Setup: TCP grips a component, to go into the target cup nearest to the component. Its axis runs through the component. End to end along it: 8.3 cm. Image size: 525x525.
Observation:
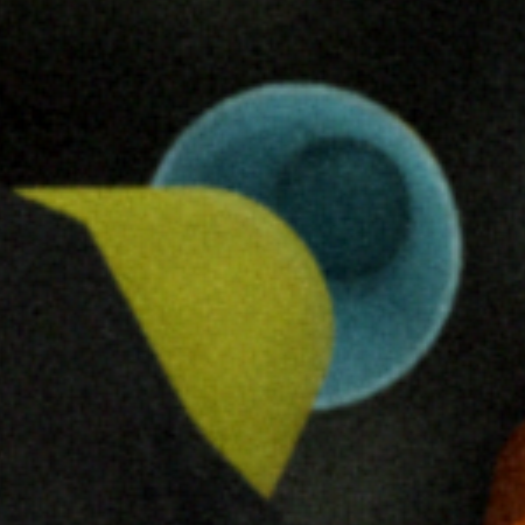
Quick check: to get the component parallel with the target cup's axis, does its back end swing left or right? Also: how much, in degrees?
right, 9°
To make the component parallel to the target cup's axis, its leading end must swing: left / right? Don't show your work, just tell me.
left
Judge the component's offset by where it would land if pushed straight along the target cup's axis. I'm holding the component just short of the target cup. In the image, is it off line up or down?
down
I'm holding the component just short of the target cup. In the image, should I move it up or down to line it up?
up
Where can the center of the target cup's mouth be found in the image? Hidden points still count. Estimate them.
[292, 254]
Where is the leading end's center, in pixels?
[210, 316]
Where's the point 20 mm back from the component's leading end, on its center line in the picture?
[157, 350]
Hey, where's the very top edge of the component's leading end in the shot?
[210, 186]
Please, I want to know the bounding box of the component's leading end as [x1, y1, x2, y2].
[105, 186, 335, 433]
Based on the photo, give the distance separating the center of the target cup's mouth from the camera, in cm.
15.1 cm
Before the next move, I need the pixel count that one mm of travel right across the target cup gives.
4.2
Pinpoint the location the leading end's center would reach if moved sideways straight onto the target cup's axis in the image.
[268, 276]
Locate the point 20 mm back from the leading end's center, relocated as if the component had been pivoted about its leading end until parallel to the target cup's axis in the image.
[173, 347]
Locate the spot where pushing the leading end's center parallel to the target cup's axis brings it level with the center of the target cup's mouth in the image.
[241, 290]
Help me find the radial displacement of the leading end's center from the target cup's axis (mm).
15.5 mm
